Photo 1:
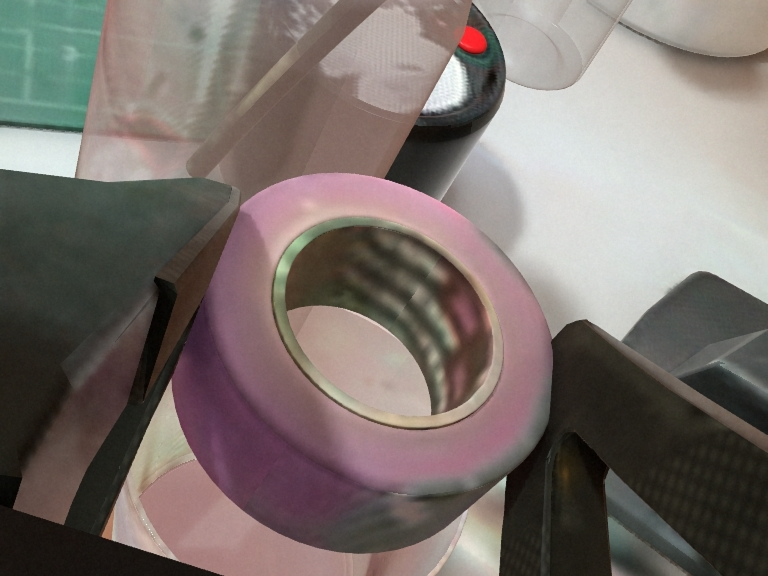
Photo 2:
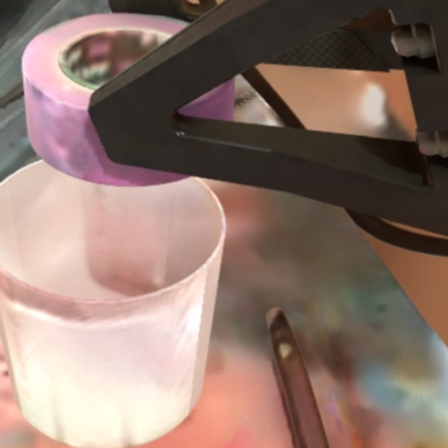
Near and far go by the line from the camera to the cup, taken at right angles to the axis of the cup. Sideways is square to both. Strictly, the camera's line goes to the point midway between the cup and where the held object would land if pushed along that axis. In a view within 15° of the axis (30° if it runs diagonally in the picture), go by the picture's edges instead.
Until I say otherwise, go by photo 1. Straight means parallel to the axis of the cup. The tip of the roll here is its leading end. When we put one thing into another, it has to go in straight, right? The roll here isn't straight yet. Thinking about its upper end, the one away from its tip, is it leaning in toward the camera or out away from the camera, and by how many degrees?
Out away from the camera, 2 degrees.
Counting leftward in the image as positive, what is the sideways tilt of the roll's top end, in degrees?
-3°
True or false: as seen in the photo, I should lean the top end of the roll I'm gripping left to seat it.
True
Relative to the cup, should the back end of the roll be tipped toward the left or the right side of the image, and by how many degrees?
Toward the left side, 3 degrees
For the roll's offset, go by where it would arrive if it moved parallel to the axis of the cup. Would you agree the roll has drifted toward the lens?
Yes
